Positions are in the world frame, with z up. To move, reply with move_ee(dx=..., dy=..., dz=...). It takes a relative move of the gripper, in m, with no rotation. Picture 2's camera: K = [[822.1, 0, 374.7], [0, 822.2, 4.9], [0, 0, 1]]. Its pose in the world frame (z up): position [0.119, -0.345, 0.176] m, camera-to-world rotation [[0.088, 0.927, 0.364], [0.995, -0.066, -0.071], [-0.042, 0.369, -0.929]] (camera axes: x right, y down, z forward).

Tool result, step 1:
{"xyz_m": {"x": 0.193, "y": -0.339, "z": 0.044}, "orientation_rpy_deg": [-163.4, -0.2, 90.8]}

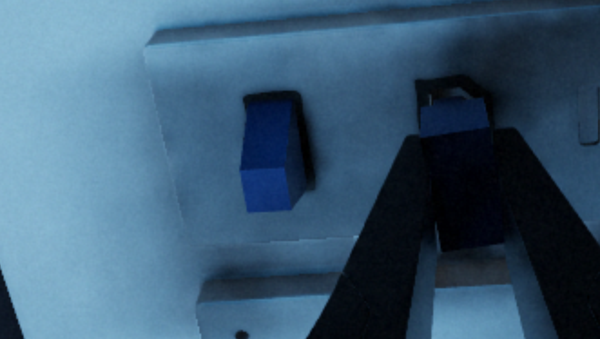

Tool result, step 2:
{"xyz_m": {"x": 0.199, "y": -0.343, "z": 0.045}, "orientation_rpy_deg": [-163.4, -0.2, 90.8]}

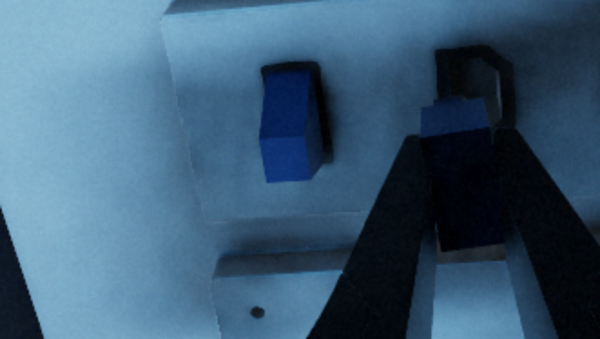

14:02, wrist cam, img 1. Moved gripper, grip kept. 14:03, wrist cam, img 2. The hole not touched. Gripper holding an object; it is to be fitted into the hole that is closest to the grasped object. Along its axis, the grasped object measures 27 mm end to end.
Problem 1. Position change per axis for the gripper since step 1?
{"x": 0.006, "y": -0.004, "z": 0.001}
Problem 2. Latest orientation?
[-163.4, -0.2, 90.8]
